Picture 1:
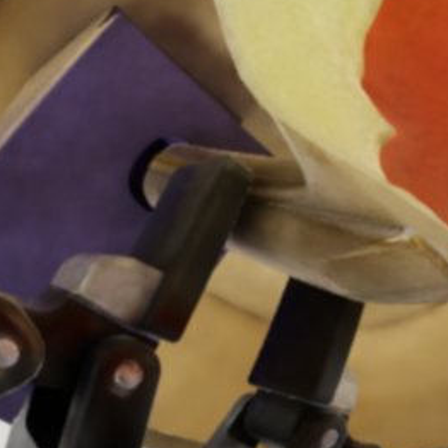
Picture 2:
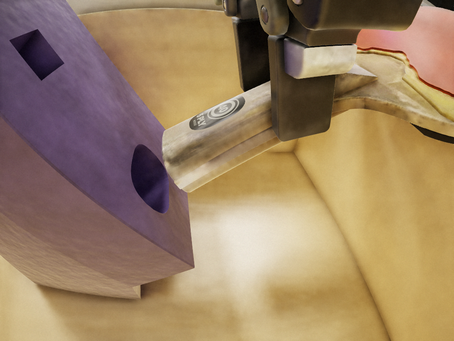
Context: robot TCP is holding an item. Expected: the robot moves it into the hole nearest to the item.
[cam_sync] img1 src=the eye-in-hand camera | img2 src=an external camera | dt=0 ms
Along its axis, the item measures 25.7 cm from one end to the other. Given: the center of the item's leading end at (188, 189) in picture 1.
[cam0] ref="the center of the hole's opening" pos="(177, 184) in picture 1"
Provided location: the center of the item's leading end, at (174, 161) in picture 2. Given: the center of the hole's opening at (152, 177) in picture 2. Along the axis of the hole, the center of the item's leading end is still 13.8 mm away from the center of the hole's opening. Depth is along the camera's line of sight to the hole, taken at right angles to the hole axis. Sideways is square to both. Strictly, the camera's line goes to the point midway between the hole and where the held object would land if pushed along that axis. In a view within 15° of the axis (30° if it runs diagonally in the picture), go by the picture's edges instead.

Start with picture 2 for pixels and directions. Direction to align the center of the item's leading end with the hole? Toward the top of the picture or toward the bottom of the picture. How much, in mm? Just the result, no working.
Down, 1.3 mm
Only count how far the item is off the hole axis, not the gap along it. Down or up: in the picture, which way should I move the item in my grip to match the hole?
down
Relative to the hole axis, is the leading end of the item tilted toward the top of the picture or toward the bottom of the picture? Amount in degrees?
Up, 1.2°
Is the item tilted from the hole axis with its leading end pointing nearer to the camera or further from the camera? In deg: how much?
Nearer, 1.2°
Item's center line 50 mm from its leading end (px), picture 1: (274, 216)
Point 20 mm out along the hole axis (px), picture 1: (200, 194)
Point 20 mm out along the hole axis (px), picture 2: (185, 158)
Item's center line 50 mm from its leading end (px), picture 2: (271, 113)
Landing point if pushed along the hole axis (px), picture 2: (151, 174)
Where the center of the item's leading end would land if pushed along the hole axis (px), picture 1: (173, 183)
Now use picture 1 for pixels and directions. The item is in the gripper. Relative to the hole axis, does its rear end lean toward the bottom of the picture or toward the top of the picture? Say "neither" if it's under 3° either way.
neither
